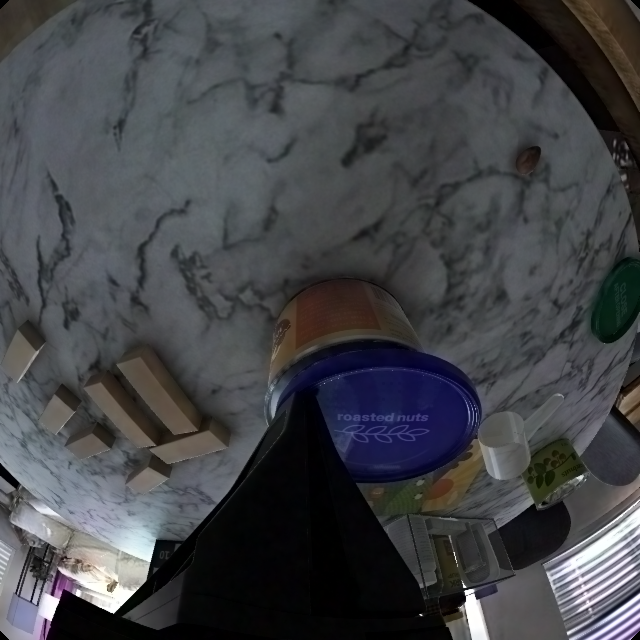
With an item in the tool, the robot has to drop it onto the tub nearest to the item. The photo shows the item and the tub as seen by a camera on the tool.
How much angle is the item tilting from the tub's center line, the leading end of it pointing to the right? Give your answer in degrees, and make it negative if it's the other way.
+9
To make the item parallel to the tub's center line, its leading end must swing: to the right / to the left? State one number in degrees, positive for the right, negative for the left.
-9
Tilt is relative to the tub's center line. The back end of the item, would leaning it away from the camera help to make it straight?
No
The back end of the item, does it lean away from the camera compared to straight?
Yes
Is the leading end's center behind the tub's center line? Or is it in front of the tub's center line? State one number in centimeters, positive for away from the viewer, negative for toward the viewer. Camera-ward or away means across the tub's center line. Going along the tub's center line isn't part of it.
-0.37
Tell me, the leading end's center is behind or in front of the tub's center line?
in front
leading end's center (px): (378, 426)
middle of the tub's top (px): (356, 413)
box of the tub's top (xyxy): [263, 339, 442, 463]
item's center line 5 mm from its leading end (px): (379, 435)
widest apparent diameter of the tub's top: 181 px
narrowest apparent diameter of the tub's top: 120 px
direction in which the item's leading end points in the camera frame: [0.08, -0.56, 0.82]
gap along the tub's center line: 1.30 cm
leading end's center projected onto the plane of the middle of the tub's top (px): (373, 404)
